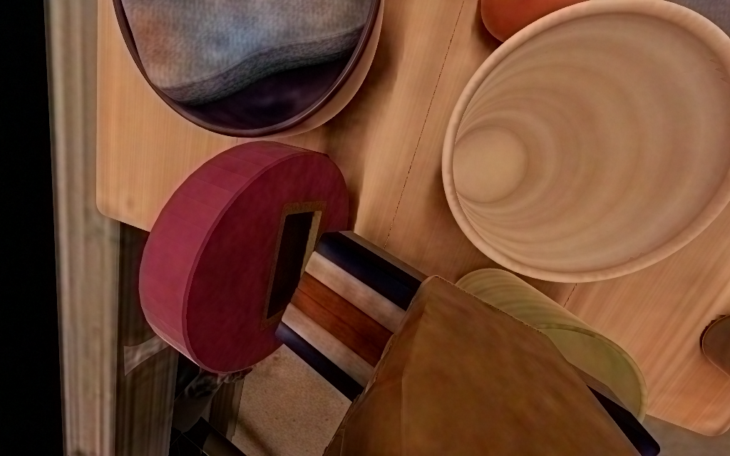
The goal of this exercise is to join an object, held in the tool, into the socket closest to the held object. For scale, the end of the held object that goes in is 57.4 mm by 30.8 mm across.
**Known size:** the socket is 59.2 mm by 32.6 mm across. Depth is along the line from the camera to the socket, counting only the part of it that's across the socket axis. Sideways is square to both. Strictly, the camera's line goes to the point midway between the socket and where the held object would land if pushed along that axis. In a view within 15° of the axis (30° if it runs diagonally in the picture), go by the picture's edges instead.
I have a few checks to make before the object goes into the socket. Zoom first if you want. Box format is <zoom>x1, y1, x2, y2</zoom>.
<zoom>240, 180, 470, 410</zoom>
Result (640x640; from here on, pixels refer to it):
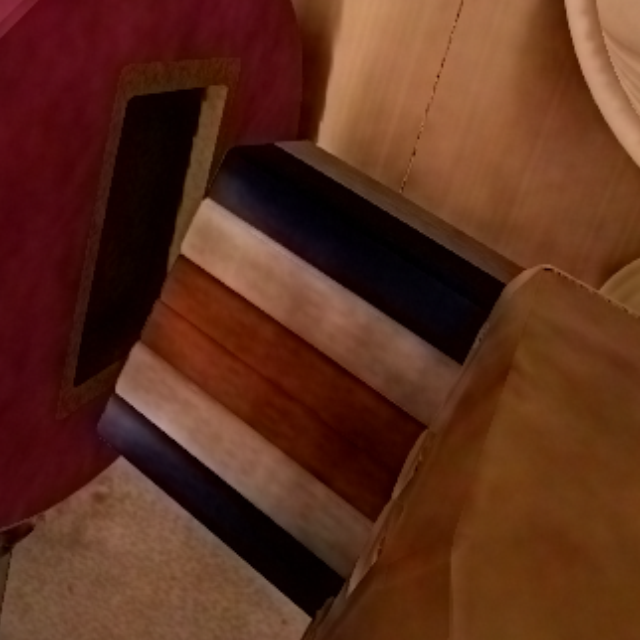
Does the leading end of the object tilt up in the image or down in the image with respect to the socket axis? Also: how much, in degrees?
9 degrees up
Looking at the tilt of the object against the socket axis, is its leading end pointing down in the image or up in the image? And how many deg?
9 degrees up
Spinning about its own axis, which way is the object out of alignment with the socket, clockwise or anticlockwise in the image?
It's out clockwise.
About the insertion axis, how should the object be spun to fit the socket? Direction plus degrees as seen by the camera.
CCW 6°
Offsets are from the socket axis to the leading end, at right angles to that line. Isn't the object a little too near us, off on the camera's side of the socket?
Yes
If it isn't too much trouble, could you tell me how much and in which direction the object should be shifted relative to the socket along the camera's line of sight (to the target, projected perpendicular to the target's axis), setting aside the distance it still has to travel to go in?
6.8 mm away from the camera
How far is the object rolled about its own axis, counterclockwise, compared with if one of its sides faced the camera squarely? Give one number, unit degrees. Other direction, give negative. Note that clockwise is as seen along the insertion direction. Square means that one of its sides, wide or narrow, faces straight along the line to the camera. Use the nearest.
+29
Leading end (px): [205, 275]
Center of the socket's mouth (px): [154, 228]
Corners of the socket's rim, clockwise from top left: [127, 96], [229, 83], [174, 325], [71, 390]
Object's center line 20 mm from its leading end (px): [291, 338]
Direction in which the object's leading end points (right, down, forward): [-0.82, -0.48, 0.31]
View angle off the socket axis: 60 degrees
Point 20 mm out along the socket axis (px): [237, 267]
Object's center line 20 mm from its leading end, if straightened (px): [299, 320]
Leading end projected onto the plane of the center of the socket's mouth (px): [128, 239]
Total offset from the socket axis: 7.9 mm
